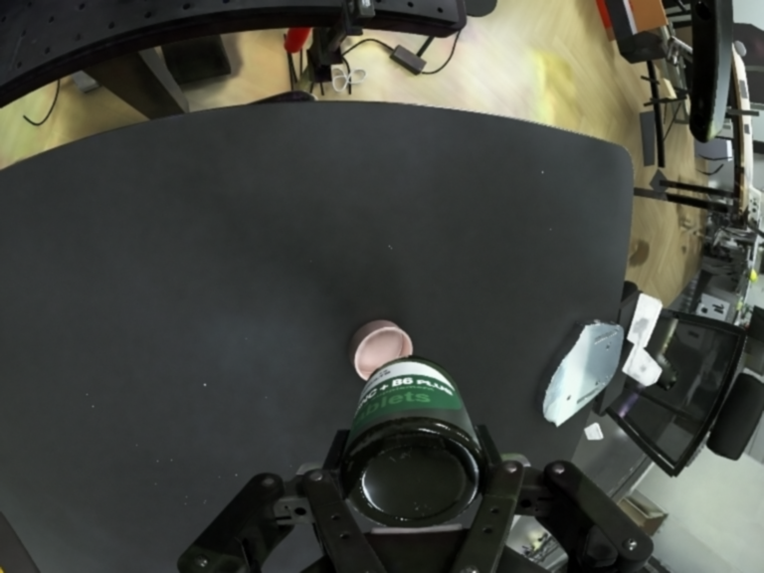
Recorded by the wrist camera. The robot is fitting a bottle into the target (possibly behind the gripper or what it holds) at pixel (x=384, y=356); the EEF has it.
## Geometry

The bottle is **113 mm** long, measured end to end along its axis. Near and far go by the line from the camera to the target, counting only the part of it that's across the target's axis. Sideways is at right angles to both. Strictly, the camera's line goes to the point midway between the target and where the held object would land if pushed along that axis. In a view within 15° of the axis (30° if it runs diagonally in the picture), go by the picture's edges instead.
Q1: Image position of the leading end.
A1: (409, 385)
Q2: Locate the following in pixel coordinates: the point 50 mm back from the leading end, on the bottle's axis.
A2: (410, 417)
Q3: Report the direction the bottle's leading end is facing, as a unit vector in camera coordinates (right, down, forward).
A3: [0.06, -0.10, 0.99]
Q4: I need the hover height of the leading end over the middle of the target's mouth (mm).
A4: 47.3 mm
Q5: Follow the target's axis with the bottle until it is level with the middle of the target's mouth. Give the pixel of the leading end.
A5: (384, 356)
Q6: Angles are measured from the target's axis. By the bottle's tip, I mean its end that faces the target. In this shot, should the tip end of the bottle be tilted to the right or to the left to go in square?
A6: It should be tilted to the left.
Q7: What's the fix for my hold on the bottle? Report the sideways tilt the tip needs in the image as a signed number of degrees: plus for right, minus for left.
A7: -14°
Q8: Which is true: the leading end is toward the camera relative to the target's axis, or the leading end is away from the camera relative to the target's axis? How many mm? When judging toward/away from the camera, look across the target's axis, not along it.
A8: toward, 0.4 mm
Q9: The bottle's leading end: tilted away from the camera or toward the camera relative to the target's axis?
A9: away
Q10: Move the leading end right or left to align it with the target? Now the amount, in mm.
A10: right, 0.3 mm
